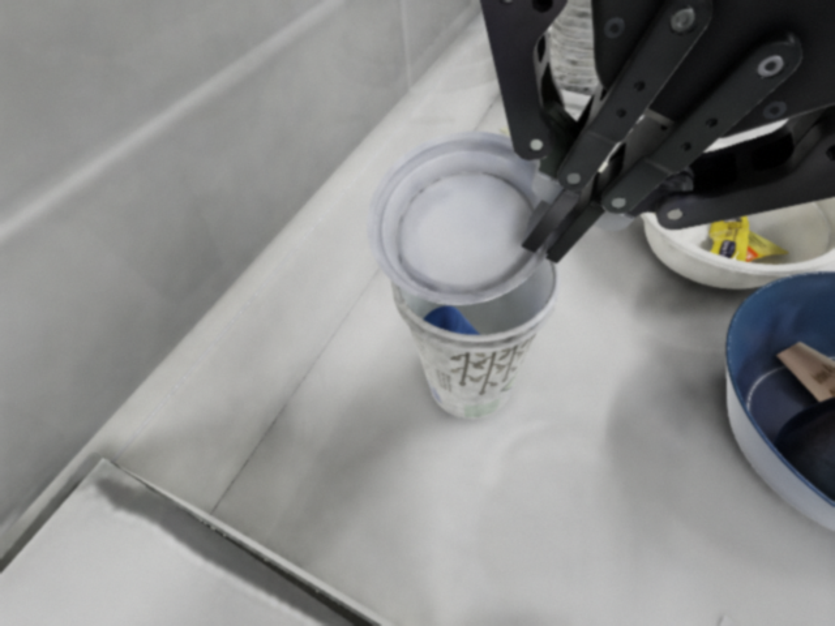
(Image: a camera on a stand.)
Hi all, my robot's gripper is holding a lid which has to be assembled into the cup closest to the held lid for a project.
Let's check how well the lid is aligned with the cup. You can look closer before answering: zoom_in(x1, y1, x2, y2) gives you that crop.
zoom_in(310, 130, 590, 410)
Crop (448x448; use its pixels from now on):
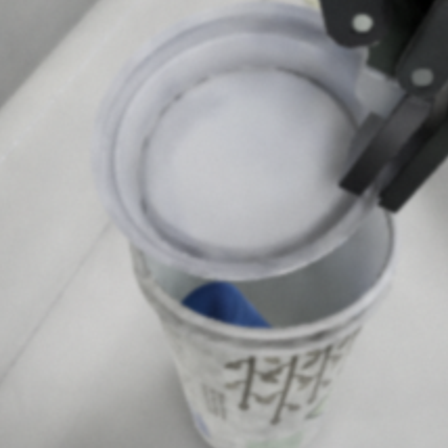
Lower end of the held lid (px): (247, 163)
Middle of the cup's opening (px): (262, 223)
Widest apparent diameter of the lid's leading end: 233 px
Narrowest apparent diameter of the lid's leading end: 204 px
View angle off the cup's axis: 42.9°
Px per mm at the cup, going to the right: 3.0
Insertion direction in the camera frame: [0.07, 0.61, 0.79]
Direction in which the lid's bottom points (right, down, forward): [0.20, 0.31, 0.93]
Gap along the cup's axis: 18.9 mm
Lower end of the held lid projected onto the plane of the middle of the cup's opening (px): (246, 205)
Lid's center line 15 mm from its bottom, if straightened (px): (247, 127)

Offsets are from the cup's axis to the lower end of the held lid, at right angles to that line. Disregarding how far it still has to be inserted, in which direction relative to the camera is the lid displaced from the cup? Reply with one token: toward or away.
away

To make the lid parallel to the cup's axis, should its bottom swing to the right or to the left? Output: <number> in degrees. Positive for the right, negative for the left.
-6.3

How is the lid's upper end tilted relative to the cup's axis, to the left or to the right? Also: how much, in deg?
6.3° left

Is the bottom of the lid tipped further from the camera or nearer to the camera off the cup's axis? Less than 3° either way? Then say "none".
Further
